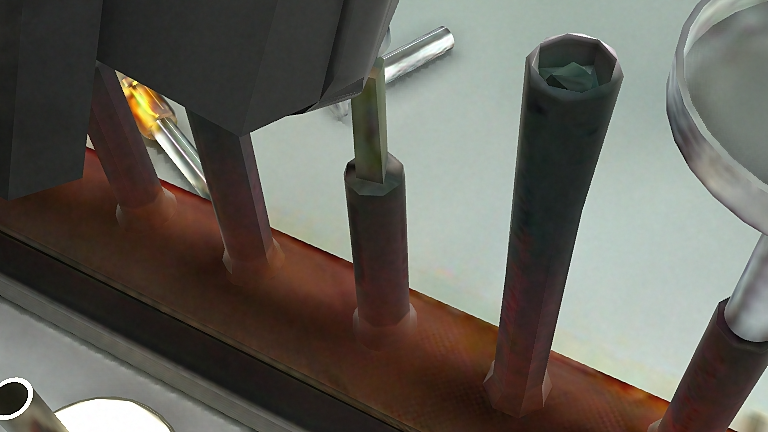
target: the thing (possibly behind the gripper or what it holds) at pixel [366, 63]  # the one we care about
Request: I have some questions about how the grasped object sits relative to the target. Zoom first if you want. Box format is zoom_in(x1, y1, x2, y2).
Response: zoom_in(320, 0, 430, 110)
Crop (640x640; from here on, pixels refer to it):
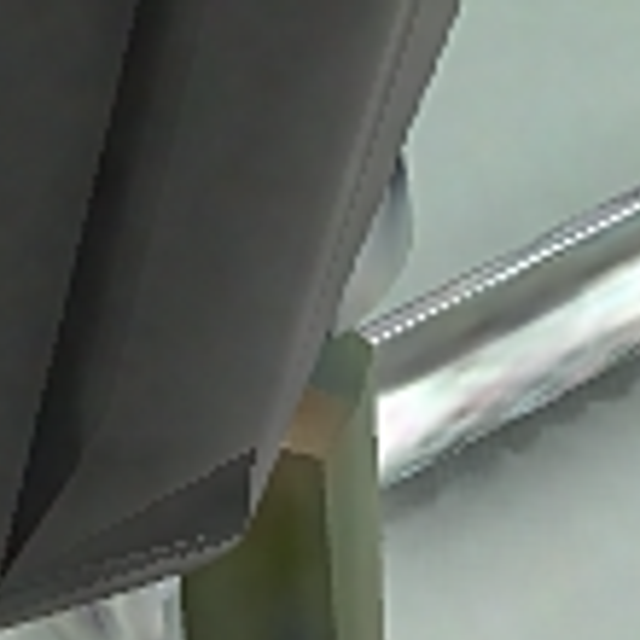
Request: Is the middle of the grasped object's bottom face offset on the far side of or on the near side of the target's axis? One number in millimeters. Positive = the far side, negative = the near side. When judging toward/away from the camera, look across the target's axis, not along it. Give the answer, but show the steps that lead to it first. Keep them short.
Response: Leading end at [251, 235], target at [269, 369]
Gap along the axis ≈ 7.4 mm
Pushed straight on, it lands at [264, 379]
Its miss has a component of 9.5 px to the near side
Scale that way ≈ 18.04 px/mm
Offset = 9.5 / 18.04 = 0.5 mm
=> -0.5
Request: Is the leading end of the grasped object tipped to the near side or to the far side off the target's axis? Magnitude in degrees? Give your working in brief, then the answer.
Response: If it were straight, the grasped object would be seen about 48° from end-on
It's seen about 42° from end-on
Its top leans 48 - 42 = 6° to the near side, so its leading end points to the far side
=> 6° to the far side
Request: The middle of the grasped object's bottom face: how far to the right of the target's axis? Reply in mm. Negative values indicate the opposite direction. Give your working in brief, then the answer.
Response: Leading end at [251, 235], target at [269, 369]
Gap along the axis ≈ 7.4 mm
Pushed straight on, it lands at [264, 379]
Its miss has a component of 5.2 px left
Scale that way ≈ 25.76 px/mm
Offset = 5.2 / 25.76 = 0.2 mm
=> -0.2
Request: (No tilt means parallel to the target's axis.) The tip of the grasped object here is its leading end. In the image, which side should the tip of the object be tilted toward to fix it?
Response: Left
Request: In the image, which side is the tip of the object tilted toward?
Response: Right
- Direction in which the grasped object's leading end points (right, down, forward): [0.12, 0.50, 0.86]
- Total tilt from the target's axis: 7°
